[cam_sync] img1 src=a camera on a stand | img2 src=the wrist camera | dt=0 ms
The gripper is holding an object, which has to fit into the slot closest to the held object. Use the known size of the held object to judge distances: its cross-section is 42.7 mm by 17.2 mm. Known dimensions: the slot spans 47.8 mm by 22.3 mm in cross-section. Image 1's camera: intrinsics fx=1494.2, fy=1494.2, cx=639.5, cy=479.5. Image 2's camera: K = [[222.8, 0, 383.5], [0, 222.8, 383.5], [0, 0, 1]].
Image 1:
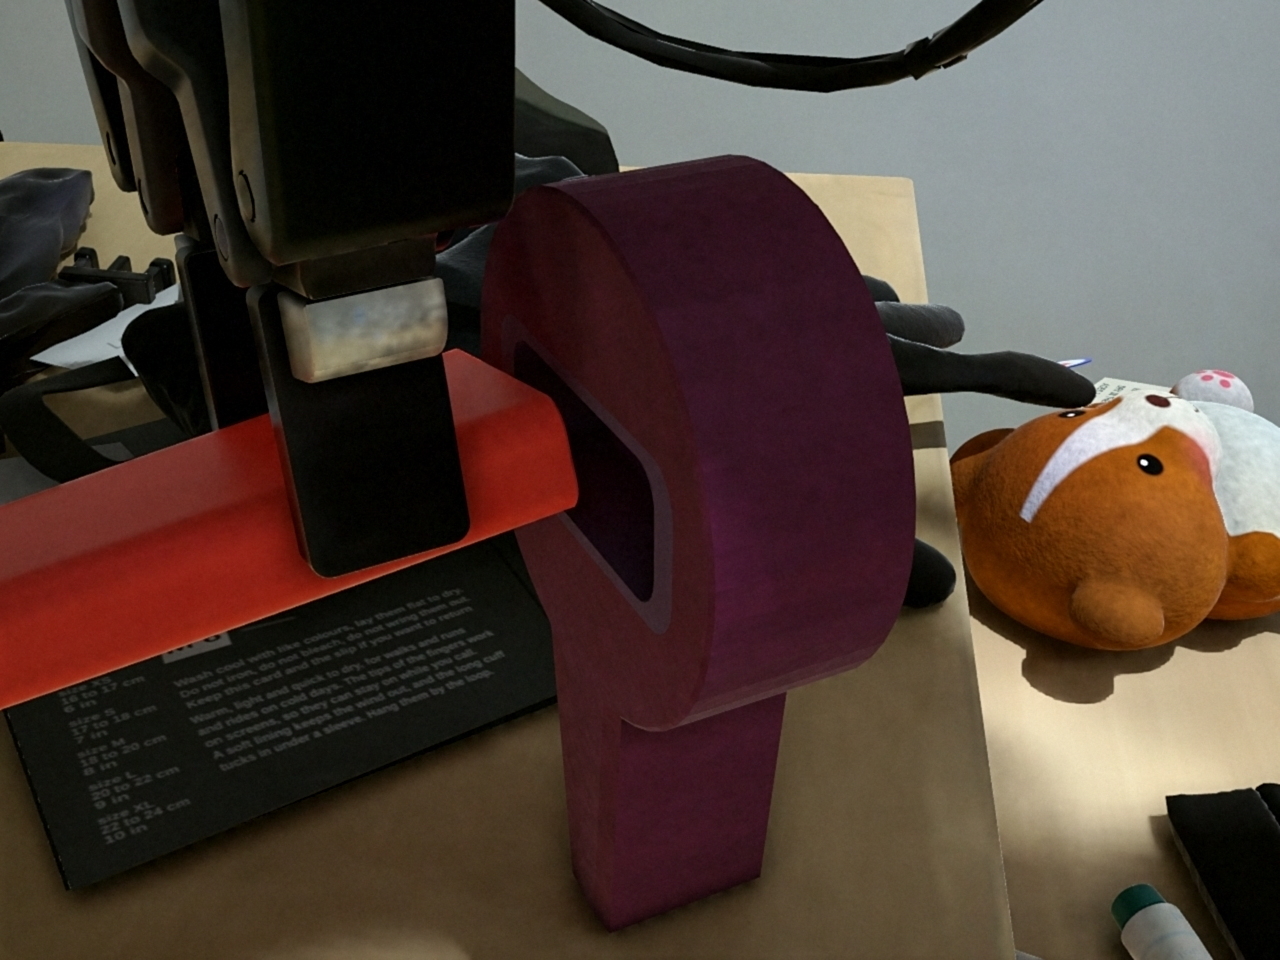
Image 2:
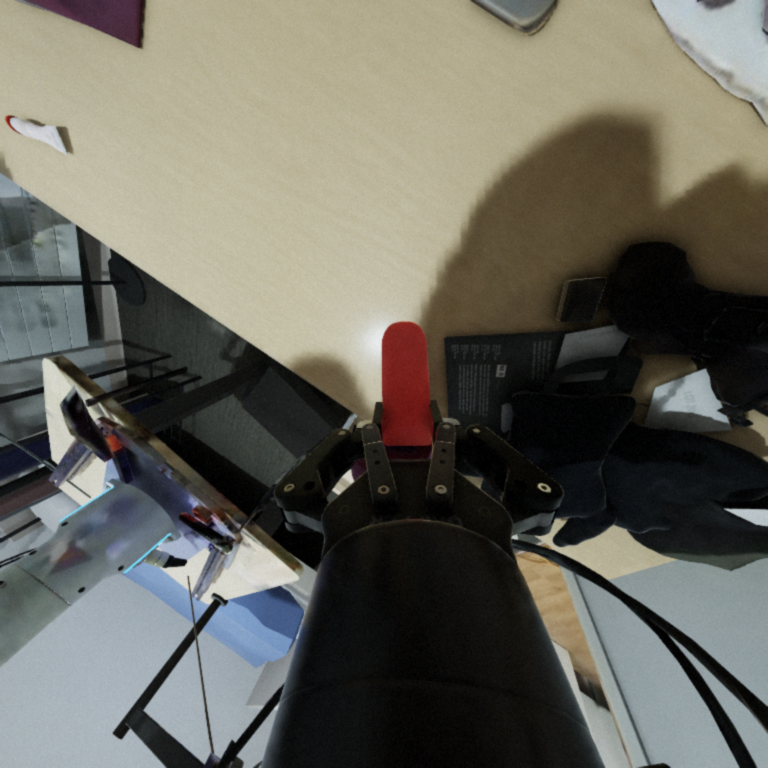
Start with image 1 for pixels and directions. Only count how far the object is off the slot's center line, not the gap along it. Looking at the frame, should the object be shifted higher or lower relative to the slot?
Lower
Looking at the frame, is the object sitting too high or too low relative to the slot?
Too high
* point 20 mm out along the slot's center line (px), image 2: (389, 423)
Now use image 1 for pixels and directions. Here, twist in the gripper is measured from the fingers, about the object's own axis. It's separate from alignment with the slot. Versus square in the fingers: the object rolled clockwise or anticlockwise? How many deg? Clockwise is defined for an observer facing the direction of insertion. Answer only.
clockwise, 0.6°
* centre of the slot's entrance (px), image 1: (578, 464)
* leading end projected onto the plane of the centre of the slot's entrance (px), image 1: (533, 418)
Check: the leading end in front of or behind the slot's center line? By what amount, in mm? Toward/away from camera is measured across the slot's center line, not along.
behind, 14.5 mm
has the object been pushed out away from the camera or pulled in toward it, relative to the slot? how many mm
pushed out away from the camera, 14.5 mm
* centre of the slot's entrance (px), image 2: (389, 440)
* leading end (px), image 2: (407, 440)
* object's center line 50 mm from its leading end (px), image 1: (185, 533)
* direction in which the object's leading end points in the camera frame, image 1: [0.87, -0.32, 0.37]
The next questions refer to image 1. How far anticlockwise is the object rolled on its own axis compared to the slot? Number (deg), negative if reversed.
12.8
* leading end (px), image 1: (514, 422)
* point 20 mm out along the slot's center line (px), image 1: (445, 496)
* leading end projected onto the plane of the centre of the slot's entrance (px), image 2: (407, 443)
